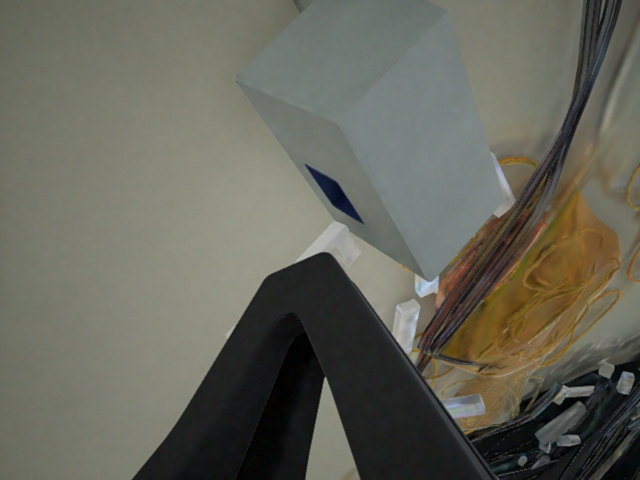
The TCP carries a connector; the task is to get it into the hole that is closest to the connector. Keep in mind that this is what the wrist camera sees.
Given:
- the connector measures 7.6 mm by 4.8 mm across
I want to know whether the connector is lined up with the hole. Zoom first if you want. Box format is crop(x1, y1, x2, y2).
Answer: crop(270, 110, 480, 320)
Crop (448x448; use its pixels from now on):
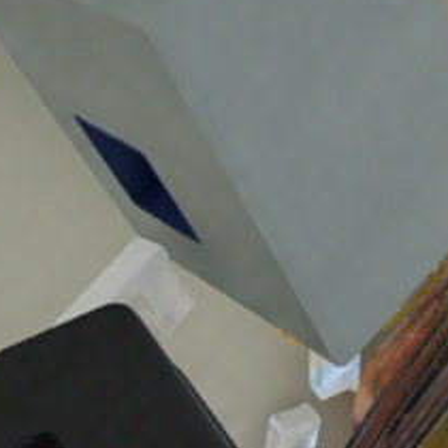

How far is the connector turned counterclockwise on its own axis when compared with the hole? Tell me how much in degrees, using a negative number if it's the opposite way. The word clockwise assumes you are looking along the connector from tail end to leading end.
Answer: +16

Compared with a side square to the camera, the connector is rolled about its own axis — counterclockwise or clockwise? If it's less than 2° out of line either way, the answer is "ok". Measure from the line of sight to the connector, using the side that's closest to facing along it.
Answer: Clockwise

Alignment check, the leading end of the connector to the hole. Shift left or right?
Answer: Left

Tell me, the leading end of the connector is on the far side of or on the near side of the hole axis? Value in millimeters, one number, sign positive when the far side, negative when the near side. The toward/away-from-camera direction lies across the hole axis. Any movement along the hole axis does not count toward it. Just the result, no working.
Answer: +5

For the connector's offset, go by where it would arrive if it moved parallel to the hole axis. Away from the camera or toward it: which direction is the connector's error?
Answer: Away from the camera.

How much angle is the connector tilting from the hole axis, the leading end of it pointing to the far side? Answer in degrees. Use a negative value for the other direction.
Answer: +1
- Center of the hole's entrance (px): (138, 181)
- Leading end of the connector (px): (171, 267)
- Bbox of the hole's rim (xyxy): [75, 117, 200, 243]
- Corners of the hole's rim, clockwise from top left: (75, 117), (143, 155), (200, 243), (134, 203)
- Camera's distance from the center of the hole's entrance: 9.9 cm
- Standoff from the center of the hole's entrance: 3 mm
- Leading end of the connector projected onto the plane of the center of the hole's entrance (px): (189, 247)
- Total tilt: 1°
